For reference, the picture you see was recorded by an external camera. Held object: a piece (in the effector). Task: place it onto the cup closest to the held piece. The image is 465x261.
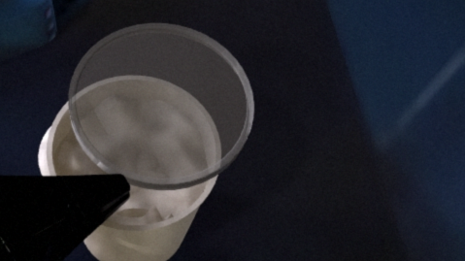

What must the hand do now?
Move the piece 15.2 mm left and 22.5 mm closer to the camera. Then push it straight on.

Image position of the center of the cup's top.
(134, 148)

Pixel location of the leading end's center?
(161, 106)

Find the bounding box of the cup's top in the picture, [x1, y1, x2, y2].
[46, 74, 221, 231]

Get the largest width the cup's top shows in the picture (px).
176 px

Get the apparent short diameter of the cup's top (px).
155 px

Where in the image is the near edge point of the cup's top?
(129, 231)

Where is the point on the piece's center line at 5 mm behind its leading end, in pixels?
(162, 102)

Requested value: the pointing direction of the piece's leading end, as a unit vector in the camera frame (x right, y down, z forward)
[-0.09, 0.36, 0.93]

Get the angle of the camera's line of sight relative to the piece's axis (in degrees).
31 degrees

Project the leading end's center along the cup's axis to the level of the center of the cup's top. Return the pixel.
(160, 119)

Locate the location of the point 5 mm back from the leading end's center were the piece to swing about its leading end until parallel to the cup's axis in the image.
(162, 102)
